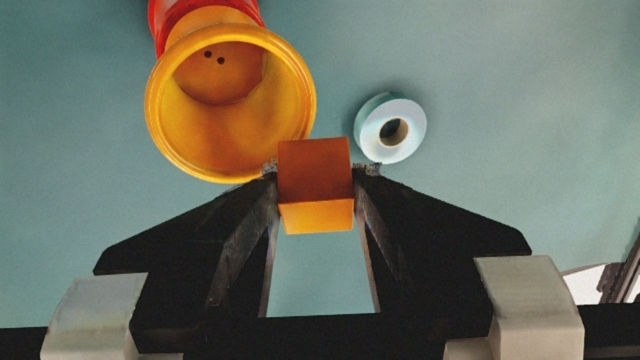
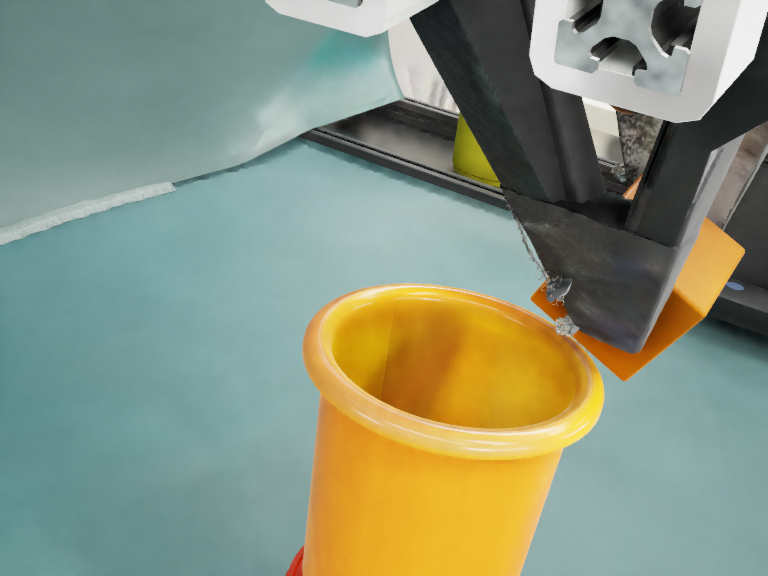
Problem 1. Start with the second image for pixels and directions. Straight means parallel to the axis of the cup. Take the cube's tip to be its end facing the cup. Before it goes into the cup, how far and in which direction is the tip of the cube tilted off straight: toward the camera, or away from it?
22° away from the camera
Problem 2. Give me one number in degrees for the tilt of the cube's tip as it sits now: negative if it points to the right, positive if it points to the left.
+20°
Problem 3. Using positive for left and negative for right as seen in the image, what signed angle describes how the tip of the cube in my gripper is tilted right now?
20°
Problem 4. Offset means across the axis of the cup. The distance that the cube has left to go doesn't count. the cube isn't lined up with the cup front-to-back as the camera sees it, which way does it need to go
forward, toward the camera
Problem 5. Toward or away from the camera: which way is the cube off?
Away from the camera
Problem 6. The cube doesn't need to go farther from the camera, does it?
No, it doesn't.
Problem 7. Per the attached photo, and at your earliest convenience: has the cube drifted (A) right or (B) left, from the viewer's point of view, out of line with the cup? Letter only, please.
A
